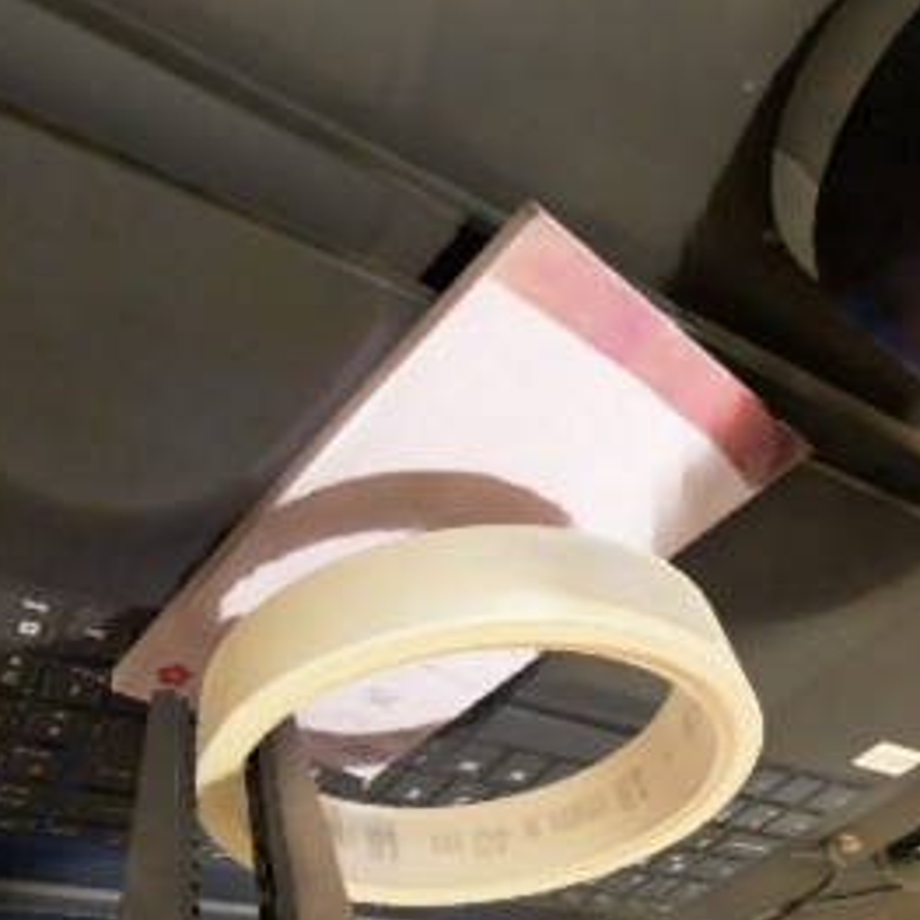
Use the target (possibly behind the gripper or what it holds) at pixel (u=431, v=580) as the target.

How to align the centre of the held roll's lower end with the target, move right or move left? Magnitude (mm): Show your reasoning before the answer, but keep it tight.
Leading end at (452, 703), target at (431, 580)
Gap along the axis ≈ 32.4 mm
Pushed straight on, it lands at (419, 584)
Its miss has a component of 12.6 px left
Scale that way ≈ 4.56 px/mm
Offset = 12.6 / 4.56 = 2.8 mm
Answer: Right, 2.8 mm
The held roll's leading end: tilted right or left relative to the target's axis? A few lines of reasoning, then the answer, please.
Leading end at (452, 703)
10 mm back along its center line: (460, 748)
If it were straight, that would be at (465, 748)
The difference has a component of 4.8 px left
At about 5.45 px/mm, that's 4.8 / 5.45 = 0.9 mm
Its tail end leans asin(0.9 / 10) = 5° that way, so its leading end points right
Answer: Right
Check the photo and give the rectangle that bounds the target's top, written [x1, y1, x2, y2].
[102, 203, 816, 780]
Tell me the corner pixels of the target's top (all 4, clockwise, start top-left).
(544, 203), (816, 451), (371, 780), (102, 690)
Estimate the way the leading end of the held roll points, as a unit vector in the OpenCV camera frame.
[-0.02, -0.69, 0.72]
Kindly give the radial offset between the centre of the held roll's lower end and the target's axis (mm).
2.8 mm
